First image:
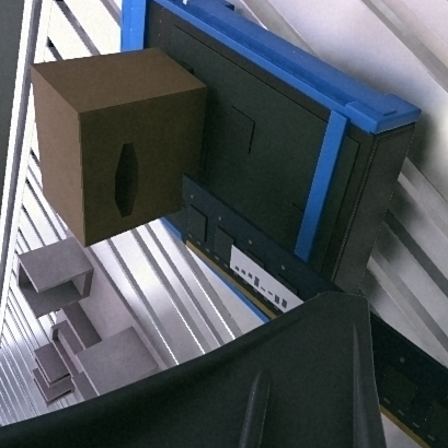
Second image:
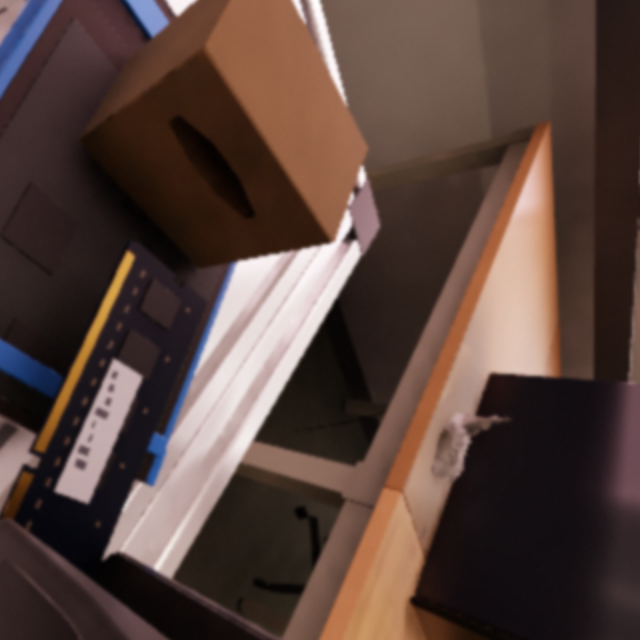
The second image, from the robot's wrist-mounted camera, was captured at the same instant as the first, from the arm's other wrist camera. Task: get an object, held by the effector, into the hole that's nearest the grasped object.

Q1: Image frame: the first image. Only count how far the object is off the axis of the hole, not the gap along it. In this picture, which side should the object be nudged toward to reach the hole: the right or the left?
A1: It should be nudged toward the left.

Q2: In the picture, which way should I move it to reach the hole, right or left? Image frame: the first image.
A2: left

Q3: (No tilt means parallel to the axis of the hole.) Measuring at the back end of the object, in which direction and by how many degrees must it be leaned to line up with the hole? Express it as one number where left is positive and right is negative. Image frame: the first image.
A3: +4.6°

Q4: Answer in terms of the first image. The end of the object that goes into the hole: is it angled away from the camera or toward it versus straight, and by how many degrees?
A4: Away from the camera, 2.0°

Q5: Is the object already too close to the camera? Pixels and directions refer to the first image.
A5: Yes

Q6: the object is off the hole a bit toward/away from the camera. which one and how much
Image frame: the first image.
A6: toward, 1.2 mm
